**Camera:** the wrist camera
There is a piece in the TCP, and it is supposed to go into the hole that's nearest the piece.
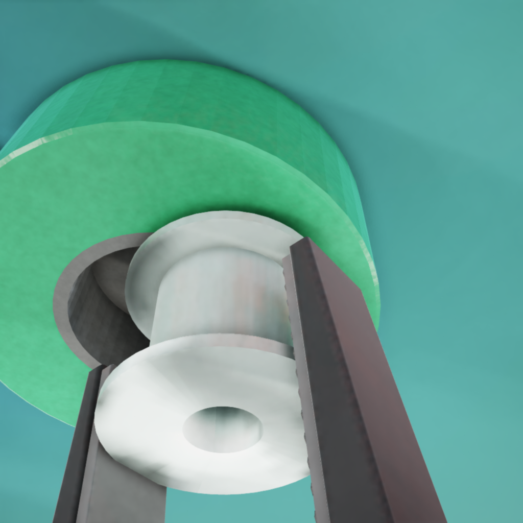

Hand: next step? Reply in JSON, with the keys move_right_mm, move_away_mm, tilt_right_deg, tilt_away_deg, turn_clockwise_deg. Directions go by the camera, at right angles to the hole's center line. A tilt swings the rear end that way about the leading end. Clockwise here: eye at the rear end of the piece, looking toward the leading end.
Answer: {"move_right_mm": -14.8, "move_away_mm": 16.7, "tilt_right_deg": -3, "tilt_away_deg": -2, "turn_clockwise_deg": 0}
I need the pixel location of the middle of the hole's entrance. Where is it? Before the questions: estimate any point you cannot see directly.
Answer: [164, 323]
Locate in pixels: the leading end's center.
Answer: [228, 292]
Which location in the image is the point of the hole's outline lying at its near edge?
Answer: [173, 247]
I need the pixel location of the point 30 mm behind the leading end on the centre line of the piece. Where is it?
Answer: [224, 390]
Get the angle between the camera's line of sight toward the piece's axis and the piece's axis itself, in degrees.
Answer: 43°
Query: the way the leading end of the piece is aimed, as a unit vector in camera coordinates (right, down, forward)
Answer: [-0.02, -0.65, 0.76]
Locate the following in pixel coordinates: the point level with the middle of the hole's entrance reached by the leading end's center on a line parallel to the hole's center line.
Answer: [228, 284]
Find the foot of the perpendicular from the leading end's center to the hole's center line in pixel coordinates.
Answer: [162, 331]
